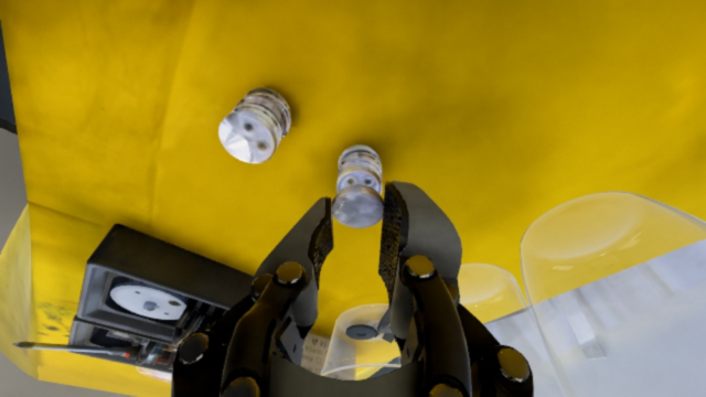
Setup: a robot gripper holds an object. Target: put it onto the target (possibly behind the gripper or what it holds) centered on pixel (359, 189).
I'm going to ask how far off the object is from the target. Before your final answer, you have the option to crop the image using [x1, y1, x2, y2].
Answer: [300, 140, 420, 260]
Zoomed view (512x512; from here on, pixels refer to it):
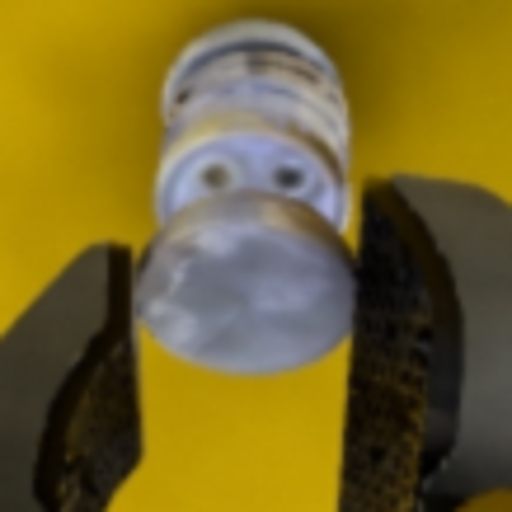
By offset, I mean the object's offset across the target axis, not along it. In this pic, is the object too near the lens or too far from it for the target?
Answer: Too near
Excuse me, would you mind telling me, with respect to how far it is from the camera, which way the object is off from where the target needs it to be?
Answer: Too near the camera
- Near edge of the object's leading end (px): x=251, y=187
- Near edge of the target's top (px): x=253, y=128
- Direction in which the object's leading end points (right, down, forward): [0.05, -0.69, 0.72]
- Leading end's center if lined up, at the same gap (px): x=249, y=299
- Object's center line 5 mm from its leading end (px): x=248, y=295
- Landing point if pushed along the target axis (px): x=251, y=174
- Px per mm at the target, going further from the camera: 5.9
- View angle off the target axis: 40.0°
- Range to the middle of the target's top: 14.9 cm
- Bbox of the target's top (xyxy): [152, 129, 350, 280]
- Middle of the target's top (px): x=251, y=209
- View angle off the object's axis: 44.4°
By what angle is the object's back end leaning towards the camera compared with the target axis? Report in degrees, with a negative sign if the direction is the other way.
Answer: -1.7
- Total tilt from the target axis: 1.9°
